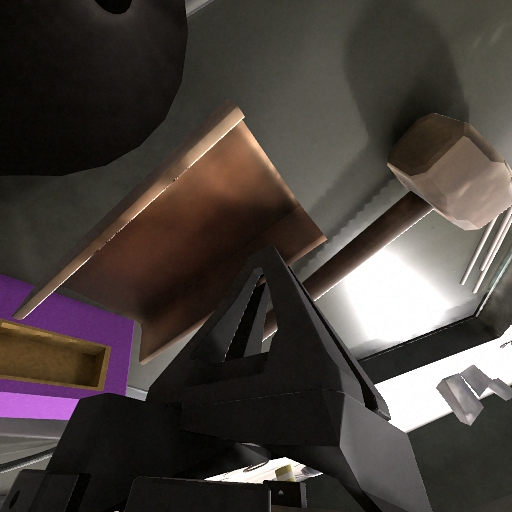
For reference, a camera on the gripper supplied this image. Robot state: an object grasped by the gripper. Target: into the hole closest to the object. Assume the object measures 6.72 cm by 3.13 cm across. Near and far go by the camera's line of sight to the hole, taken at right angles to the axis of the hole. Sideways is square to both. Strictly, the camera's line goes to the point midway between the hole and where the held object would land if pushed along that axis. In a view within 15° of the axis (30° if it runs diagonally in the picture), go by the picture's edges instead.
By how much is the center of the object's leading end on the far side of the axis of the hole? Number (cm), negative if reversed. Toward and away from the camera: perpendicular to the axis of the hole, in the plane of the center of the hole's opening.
-1.71

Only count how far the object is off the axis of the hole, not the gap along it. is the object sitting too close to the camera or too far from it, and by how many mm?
too close to the camera, 17.1 mm

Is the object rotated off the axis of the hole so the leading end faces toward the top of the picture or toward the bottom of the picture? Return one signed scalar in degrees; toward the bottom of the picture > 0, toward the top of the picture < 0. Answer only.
-1

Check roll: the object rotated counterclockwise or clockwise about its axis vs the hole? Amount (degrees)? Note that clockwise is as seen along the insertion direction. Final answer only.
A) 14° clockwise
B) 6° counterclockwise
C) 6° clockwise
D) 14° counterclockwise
C

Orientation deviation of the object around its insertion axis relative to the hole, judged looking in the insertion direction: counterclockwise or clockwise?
clockwise

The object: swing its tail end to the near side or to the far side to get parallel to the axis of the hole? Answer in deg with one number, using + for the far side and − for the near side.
1

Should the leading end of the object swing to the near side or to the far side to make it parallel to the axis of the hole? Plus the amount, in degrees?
near side, 1°

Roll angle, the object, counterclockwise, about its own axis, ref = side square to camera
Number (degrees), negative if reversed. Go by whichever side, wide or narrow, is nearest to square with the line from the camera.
24

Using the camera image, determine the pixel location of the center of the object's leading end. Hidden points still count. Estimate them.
(98, 320)

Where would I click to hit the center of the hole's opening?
(53, 357)

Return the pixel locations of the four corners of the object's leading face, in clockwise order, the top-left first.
(47, 270), (152, 322), (144, 365), (10, 317)

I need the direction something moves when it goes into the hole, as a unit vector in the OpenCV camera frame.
[-0.77, 0.59, 0.23]

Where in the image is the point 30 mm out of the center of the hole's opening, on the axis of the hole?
(79, 334)

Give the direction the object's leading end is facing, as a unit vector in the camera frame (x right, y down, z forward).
[-0.79, 0.57, 0.23]

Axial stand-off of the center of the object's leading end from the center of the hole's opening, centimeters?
6.78 cm

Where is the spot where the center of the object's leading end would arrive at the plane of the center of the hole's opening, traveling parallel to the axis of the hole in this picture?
(31, 377)

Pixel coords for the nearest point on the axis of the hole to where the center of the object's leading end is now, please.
(115, 304)
